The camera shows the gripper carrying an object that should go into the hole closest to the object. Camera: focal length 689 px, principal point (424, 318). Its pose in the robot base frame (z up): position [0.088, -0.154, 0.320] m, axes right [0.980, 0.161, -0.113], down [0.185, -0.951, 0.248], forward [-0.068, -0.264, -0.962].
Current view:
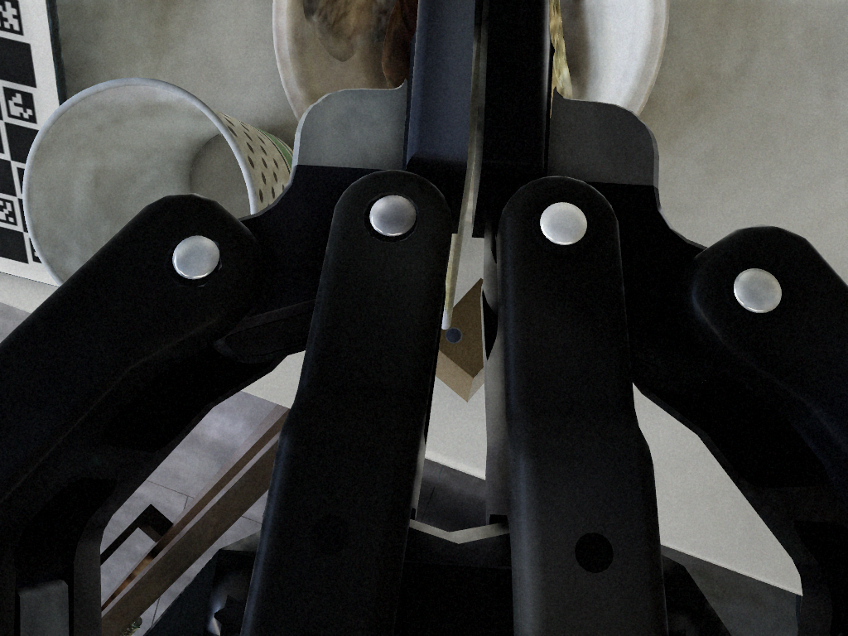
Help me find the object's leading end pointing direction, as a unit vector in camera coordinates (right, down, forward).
[0.00, 0.27, 0.96]
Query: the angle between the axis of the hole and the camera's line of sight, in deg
20.6°
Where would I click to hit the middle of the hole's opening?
(453, 335)
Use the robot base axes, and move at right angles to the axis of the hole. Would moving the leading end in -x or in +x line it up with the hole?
+x
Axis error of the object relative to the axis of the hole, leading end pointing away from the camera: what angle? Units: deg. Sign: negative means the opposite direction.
6.3
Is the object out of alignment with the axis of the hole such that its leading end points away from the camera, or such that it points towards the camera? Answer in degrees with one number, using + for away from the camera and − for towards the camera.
6.3
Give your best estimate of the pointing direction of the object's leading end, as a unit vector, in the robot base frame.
[-0.01, -0.51, -0.86]
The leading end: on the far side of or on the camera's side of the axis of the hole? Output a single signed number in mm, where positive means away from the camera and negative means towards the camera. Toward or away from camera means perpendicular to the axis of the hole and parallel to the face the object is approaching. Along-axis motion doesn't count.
-3.5
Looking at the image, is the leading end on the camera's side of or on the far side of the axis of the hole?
Camera's side
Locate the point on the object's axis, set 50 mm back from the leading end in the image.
(449, 284)
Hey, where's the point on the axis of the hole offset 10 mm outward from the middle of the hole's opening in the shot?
(454, 326)
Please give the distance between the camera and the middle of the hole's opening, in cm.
29.2 cm
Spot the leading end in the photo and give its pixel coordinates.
(445, 324)
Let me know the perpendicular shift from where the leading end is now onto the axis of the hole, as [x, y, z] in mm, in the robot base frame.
[3.6, 3.1, -2.3]
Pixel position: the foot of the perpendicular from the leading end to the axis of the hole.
(456, 317)
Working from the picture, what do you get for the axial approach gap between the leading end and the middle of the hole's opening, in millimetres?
20.7 mm
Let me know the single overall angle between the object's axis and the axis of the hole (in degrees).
6.3°
